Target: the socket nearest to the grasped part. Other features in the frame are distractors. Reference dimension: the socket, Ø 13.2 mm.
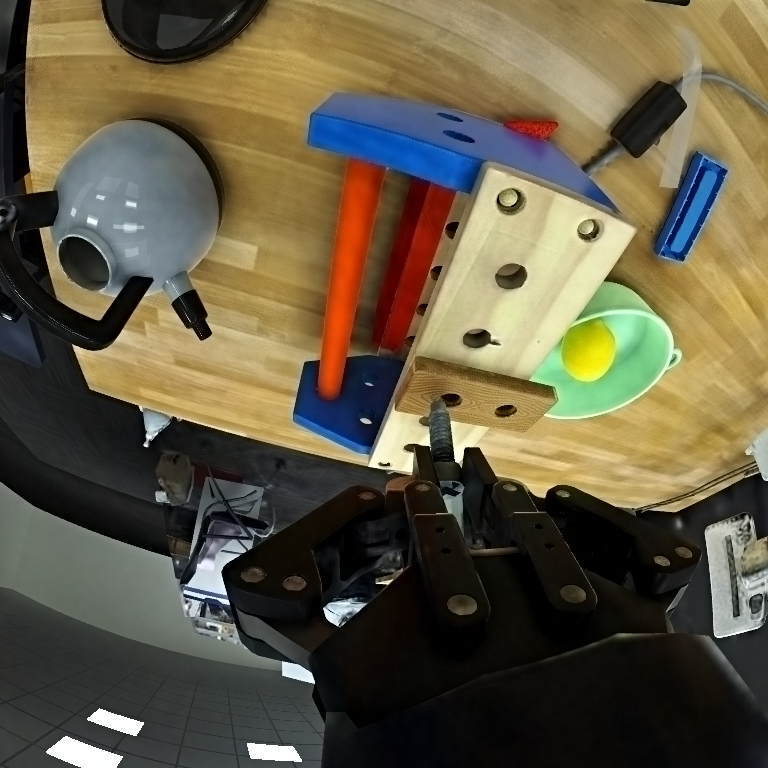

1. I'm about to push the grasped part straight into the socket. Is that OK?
Not yet. Swing the grasped part's tail end 2 degrees to the left and 10 degrees further from the camera, pivoting on its leading end. Move the grasped part 6.6 mm to the right and 5.8 mm further from the camera. Then guide it straight in.
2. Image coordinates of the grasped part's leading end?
(437, 405)
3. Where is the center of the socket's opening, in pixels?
(449, 400)
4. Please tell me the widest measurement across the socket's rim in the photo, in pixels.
24 px
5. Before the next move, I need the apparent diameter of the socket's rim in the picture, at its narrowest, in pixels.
13 px
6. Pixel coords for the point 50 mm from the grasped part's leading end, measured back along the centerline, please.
(445, 486)
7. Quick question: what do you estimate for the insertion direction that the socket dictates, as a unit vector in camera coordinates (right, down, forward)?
[0.04, -0.80, 0.60]
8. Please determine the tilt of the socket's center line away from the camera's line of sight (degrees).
56 degrees
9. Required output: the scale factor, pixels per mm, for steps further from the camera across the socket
1.0
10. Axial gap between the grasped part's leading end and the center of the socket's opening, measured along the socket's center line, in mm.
6.3 mm
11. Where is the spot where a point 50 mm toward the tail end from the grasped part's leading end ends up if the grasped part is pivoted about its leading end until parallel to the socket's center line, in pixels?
(440, 494)
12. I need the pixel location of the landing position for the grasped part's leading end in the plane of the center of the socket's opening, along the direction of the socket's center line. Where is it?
(437, 395)
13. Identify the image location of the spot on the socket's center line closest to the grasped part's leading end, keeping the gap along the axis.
(450, 410)
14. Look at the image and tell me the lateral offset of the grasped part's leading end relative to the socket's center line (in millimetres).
8.8 mm
